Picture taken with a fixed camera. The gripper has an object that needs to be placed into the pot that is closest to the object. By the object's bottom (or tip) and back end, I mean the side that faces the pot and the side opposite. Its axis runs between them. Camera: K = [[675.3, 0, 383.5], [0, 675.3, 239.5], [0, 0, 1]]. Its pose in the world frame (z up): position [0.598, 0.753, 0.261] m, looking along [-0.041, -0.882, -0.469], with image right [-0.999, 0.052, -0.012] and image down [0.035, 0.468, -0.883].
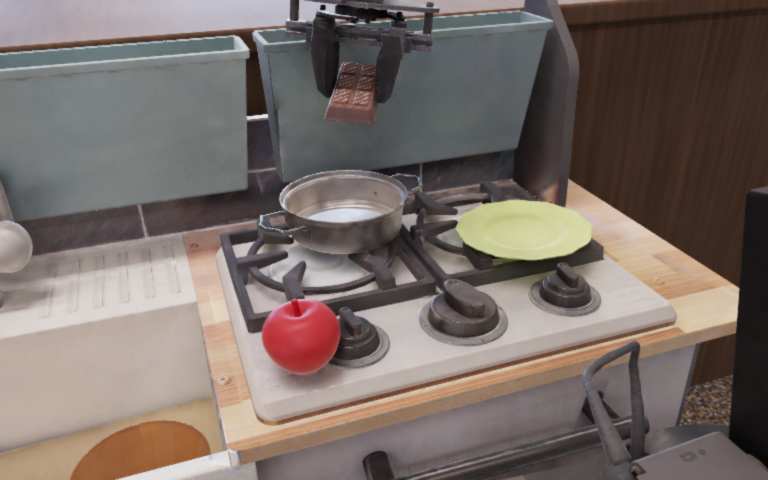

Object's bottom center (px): (355, 98)
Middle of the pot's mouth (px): (343, 194)
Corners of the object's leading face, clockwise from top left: (338, 73), (383, 77), (373, 126), (323, 120)
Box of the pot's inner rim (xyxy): [281, 170, 405, 222]
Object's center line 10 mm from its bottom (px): (355, 85)
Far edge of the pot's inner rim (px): (343, 170)
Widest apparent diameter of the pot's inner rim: 125 px
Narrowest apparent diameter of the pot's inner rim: 51 px
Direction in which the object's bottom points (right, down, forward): [-0.06, 0.75, 0.65]
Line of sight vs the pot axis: 66°
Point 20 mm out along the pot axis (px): (342, 170)
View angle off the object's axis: 61°
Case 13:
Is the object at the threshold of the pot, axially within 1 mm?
No
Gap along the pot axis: 78.4 mm
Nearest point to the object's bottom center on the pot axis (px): (339, 93)
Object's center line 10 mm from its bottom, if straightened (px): (355, 83)
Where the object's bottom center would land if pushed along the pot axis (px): (358, 200)
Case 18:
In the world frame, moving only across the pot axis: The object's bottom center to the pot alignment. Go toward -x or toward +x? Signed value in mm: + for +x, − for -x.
11.3
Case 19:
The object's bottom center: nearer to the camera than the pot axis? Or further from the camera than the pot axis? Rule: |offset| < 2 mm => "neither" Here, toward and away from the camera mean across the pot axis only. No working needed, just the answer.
Nearer
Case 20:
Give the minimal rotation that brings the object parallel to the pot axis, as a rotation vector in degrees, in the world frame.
[13, 4, 0]
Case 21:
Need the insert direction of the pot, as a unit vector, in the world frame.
[0.00, 0.00, -1.00]
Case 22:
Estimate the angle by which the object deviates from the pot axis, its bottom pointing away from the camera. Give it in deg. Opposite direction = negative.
13
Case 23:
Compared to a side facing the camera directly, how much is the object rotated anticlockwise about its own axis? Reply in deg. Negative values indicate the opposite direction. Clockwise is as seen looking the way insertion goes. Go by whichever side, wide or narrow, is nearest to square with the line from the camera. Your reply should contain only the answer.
-6
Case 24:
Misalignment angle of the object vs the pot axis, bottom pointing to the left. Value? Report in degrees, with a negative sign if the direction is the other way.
4
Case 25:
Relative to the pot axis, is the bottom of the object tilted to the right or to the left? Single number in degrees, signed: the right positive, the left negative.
-4
